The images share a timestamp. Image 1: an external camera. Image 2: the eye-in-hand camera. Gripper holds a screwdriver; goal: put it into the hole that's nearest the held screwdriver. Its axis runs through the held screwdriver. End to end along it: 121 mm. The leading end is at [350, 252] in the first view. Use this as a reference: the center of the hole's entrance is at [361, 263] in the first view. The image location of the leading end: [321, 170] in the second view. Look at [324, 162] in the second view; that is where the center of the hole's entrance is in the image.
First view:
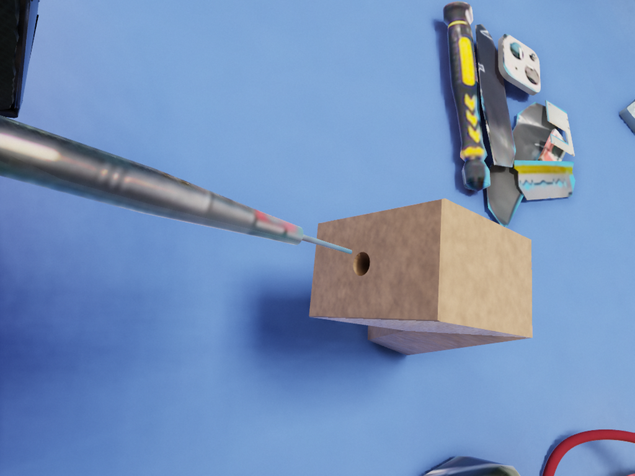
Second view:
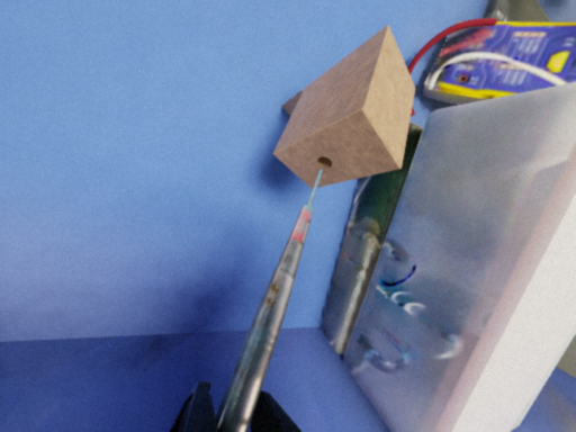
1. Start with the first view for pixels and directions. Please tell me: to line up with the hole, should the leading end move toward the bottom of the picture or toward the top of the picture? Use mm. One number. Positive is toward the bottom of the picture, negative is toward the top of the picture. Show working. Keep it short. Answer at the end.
Leading end at [350, 252], hole at [361, 263]
Gap along the axis ≈ 6.8 mm
Pushed straight in, it lands at [367, 256]
Its miss has a component of 8.4 px toward the top of the picture
Scale that way ≈ 3.47 px/mm
Offset = 8.4 / 3.47 = 2.4 mm
=> 2.4

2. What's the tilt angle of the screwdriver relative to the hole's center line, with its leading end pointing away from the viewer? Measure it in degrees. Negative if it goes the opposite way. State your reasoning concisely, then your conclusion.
If it were straight, the screwdriver would be seen about 46° from end-on
It's seen about 46° from end-on
Its back end leans 46 - 46 = 0°
=> 0

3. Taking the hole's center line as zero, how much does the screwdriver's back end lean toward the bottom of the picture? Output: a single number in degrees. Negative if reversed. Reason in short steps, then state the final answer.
Leading end at [350, 252]
50 mm back along its center line: [184, 201]
If it were straight, that would be at [182, 204]
The difference has a component of 2.9 px toward the top of the picture
At about 4.81 px/mm, that's 2.9 / 4.81 = 0.6 mm
Its back end leans asin(0.6 / 50) = 1° that way, so its leading end points toward the bottom of the picture
=> -1

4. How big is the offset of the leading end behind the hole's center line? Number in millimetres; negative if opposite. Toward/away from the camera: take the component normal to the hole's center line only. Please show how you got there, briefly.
The first view: leading end at [350, 252], hole at [361, 263]
The second view: leading end at [321, 170], hole at [324, 162]
Let g be the gap along the axis, d the offset away from the first view's camera, and s the offset downward in the first view
s ≈ -2.4 mm
In the first view it looks 3.7 mm out along the axis: 0.7 g + 0.71 d + 0.01 s = 3.7
In the second view it looks -0.2 mm across the axis (right is positive): -0.82 d + 0.57 s = -0.2
Solving: g = 6.8 mm, d = -1.4 mm
=> -1.4
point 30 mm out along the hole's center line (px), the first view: [278, 241]
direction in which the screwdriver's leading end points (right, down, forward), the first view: [0.74, 0.23, 0.64]
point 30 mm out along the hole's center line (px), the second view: [304, 220]
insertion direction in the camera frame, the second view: [0.34, -0.87, 0.36]
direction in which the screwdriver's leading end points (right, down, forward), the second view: [0.34, -0.86, 0.37]
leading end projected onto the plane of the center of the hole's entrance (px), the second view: [325, 158]
